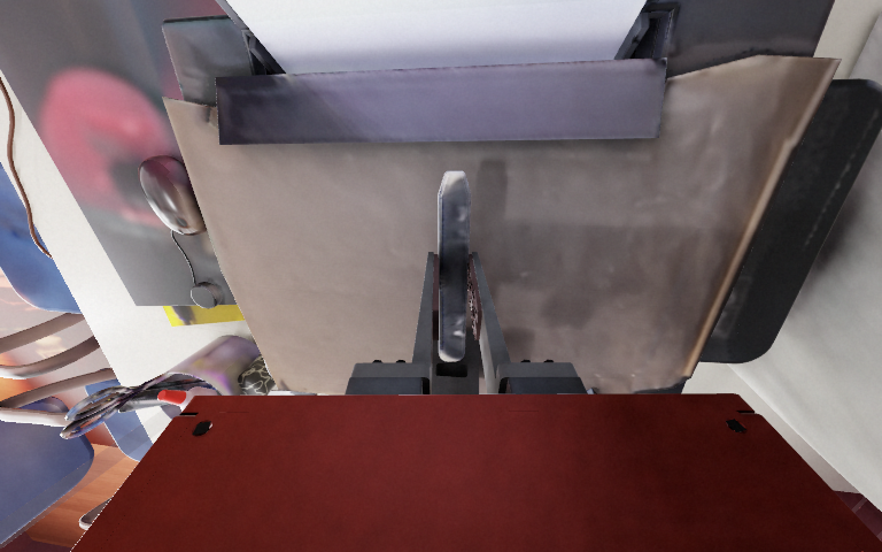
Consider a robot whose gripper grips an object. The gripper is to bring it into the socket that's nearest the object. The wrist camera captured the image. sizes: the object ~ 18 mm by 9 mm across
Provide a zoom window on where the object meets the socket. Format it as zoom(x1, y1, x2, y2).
zoom(380, 270, 520, 410)
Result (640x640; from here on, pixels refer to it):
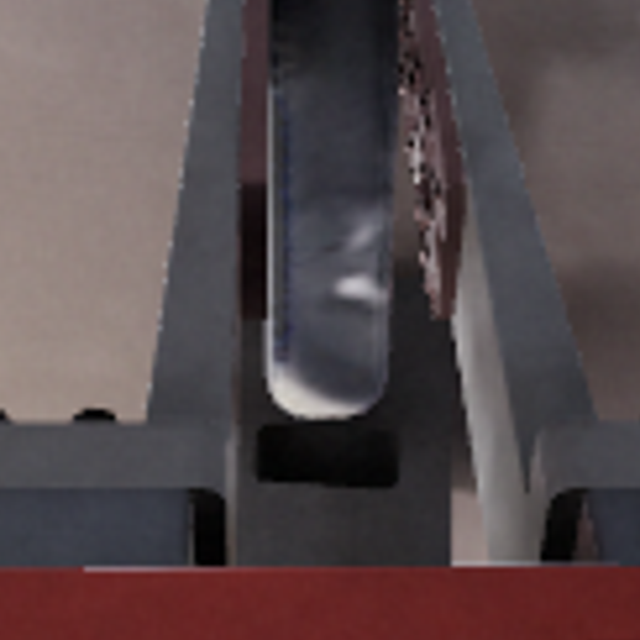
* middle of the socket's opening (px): (326, 455)
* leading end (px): (325, 403)
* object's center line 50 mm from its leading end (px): (331, 112)
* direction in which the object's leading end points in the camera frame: [0.00, 0.91, 0.41]
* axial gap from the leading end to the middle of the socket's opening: 3 mm
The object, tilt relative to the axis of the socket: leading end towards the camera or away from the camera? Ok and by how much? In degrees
away, 0.3 degrees
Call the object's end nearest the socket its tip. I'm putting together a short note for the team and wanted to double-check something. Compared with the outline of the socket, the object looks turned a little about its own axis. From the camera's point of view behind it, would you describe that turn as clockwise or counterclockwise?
Counterclockwise
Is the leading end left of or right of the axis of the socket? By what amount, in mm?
0 mm
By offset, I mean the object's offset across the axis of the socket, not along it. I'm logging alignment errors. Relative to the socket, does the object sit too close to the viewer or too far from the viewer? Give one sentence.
It sits too far from the viewer.
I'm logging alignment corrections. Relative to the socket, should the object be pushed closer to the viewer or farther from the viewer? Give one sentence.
It should be pushed closer to the viewer.
